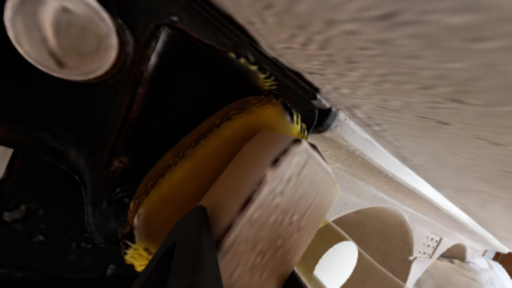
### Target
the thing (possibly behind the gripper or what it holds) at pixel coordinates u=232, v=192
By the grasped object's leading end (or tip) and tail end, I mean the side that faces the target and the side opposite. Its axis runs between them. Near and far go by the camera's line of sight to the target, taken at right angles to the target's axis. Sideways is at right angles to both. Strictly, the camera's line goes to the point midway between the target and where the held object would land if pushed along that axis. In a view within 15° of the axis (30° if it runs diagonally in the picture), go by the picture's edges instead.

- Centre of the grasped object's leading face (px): (243, 209)
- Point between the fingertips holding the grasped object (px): (234, 234)
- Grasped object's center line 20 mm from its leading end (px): (260, 233)
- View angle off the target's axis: 34°
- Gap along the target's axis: 0.0057 m
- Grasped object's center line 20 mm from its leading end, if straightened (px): (257, 236)
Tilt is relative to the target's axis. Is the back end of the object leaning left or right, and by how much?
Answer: Right, 4°
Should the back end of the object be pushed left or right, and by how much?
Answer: Left, 4°
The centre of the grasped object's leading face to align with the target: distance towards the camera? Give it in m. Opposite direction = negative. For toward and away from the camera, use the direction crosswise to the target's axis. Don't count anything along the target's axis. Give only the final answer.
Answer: 0.0087
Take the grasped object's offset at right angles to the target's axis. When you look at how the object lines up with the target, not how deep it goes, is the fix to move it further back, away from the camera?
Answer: No
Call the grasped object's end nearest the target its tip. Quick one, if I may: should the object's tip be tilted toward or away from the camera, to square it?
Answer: Toward
